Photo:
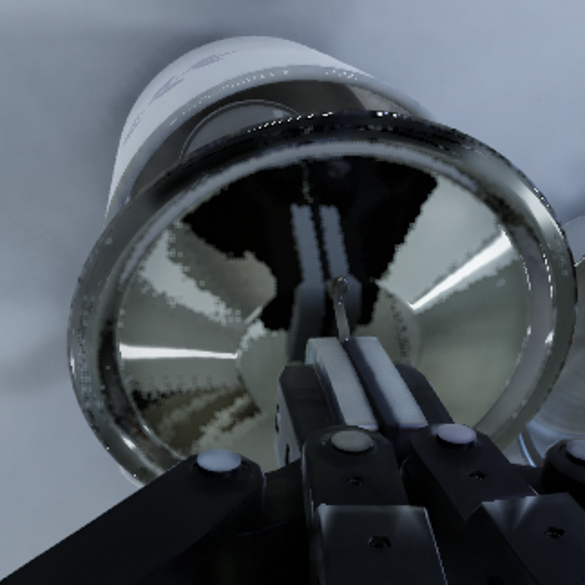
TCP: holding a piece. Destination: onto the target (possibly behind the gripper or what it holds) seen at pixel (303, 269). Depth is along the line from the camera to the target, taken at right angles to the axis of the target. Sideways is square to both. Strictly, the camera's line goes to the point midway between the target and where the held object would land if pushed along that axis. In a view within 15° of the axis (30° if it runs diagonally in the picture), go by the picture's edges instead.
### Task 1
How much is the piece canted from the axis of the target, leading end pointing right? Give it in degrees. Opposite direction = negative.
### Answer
7
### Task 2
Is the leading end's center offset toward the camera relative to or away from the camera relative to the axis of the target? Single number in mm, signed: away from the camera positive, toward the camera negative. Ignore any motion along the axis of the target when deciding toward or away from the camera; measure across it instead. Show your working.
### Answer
Leading end at (328, 345), target at (303, 269)
Gap along the axis ≈ 11.7 mm
Pushed straight on, it lands at (318, 323)
Its miss has a component of 54.9 px away from the camera
Scale that way ≈ 4.63 px/mm
Offset = 54.9 / 4.63 = 11.9 mm
=> 11.9
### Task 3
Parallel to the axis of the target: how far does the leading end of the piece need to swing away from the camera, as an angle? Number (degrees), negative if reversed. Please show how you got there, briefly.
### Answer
If it were straight, the piece would be seen about 25° from end-on
It's seen about 39° from end-on
Its rear end leans 39 - 25 = 14° away from the camera, so its leading end points toward the camera
=> 14
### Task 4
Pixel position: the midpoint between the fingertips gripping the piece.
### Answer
(335, 385)
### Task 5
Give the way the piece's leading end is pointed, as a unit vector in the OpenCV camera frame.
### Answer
[0.00, -0.64, 0.77]
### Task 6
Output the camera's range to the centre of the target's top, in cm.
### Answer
18.5 cm
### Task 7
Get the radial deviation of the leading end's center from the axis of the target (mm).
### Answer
12.0
